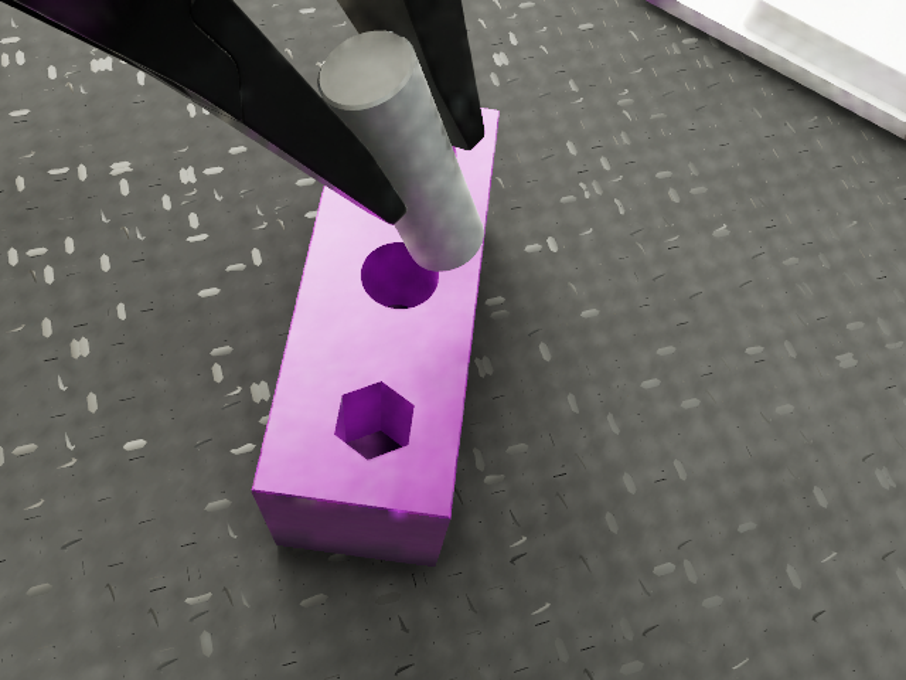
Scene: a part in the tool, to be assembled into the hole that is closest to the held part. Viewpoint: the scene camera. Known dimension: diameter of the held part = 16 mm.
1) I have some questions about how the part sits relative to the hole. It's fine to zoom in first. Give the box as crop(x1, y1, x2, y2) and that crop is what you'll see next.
crop(300, 20, 660, 380)
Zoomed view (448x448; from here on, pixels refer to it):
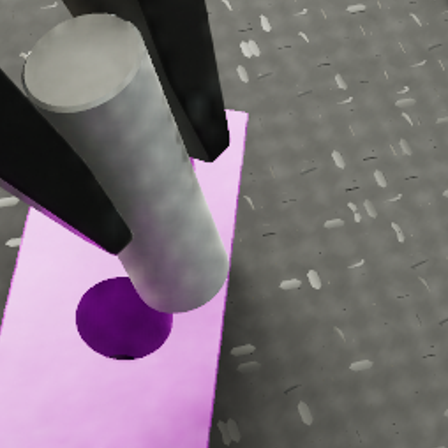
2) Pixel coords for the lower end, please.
[182, 273]
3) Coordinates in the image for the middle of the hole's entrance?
[124, 317]
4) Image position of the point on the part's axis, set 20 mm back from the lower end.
[147, 200]
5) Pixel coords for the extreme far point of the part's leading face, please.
[185, 232]
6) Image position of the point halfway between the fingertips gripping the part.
[163, 189]
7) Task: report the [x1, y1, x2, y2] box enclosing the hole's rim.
[75, 276, 172, 360]
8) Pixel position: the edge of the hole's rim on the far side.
[128, 277]
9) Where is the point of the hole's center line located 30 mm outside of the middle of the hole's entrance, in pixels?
[129, 216]
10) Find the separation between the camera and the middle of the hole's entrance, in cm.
18.6 cm
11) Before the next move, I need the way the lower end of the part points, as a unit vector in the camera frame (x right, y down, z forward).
[0.25, 0.43, 0.87]
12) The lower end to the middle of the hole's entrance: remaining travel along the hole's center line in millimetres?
17.6 mm
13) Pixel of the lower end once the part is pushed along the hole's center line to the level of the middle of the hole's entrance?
[174, 327]
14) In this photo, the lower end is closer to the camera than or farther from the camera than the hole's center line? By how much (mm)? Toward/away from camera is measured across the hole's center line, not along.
1.0 mm closer
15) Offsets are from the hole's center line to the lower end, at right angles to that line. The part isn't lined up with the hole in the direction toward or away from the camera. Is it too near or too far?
Too near
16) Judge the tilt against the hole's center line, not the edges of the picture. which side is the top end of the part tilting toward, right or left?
left
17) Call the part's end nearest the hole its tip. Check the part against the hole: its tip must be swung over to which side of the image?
Left
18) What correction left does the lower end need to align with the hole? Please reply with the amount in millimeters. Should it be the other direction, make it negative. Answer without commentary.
+9.2
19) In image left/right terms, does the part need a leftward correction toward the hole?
Yes
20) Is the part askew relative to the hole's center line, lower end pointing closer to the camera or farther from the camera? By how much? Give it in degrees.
1° farther
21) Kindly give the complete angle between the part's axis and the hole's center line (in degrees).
19
